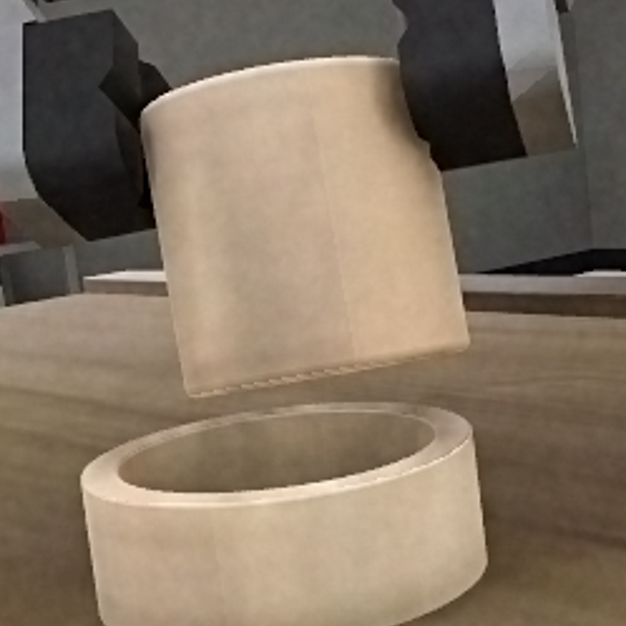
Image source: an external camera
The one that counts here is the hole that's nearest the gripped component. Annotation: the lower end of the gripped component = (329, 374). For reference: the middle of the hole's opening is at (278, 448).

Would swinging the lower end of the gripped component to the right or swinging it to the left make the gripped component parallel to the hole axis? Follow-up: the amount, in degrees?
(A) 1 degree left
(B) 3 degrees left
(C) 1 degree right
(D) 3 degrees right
B
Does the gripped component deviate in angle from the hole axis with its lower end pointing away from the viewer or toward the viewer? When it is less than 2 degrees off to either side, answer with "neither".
toward
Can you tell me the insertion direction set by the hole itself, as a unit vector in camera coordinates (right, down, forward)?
[0.10, 0.98, 0.17]
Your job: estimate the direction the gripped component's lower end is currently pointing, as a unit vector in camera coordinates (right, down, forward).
[0.17, 0.99, -0.01]
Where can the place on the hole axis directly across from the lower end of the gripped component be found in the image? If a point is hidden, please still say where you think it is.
(270, 380)
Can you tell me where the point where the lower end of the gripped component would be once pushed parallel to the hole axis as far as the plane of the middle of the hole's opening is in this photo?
(338, 443)
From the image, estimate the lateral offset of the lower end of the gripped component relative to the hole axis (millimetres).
6
